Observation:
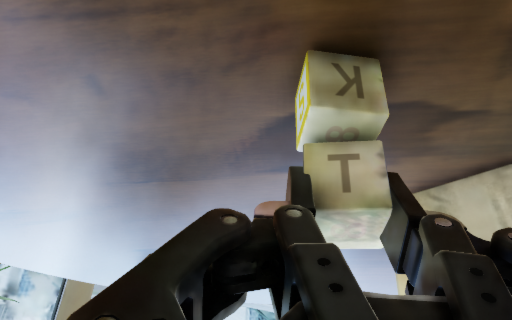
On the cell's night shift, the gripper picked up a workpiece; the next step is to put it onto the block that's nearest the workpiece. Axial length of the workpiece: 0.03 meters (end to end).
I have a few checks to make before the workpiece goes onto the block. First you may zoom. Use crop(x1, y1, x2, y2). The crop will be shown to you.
crop(240, 100, 460, 320)
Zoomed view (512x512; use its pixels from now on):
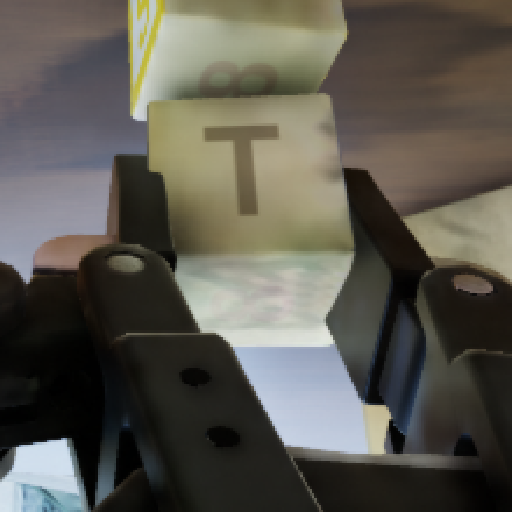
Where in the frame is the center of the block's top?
(233, 81)
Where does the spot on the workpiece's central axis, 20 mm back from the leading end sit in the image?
(242, 247)
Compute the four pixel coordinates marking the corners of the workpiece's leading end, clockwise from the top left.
(145, 97), (332, 90), (314, 198), (150, 202)
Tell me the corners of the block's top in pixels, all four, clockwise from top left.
(162, 12), (352, 32), (293, 140), (129, 124)
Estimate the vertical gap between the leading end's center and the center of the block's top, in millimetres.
2.7 mm
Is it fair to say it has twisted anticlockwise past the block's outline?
Yes
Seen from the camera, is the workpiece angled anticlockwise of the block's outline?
Yes
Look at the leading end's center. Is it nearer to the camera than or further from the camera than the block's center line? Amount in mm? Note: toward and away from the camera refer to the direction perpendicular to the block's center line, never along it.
Further, 16.2 mm
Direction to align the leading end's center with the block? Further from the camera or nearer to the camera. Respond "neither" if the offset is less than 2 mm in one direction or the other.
Nearer
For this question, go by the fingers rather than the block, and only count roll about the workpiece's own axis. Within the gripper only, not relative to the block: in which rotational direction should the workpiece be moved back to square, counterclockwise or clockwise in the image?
Clockwise
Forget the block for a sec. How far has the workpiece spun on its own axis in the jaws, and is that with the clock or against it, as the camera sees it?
9 degrees against the clock
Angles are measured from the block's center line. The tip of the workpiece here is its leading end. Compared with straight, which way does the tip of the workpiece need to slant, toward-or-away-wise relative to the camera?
Toward the camera
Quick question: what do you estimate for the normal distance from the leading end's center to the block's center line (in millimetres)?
16.2 mm
